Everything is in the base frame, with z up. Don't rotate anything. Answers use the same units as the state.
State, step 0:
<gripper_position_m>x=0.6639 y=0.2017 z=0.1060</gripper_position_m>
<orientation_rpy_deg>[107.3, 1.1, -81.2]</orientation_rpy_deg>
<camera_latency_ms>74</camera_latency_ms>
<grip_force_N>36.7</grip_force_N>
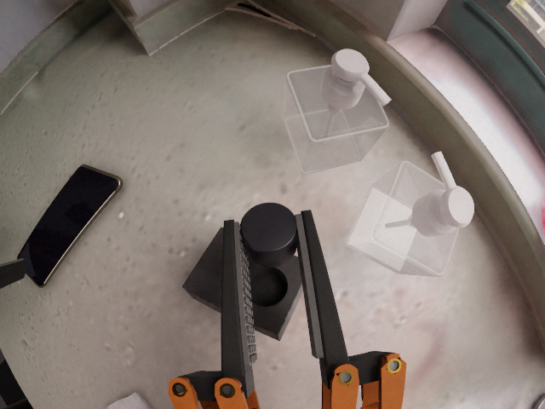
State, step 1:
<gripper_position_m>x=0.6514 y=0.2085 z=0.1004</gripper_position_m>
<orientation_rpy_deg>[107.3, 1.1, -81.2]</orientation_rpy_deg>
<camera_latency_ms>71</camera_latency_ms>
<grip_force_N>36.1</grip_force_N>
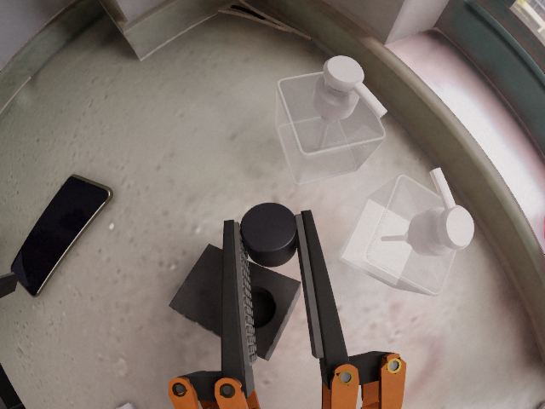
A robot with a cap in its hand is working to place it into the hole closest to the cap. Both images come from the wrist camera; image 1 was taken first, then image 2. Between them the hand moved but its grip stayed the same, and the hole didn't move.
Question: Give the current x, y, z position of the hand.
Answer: x=0.6514 y=0.2085 z=0.1004
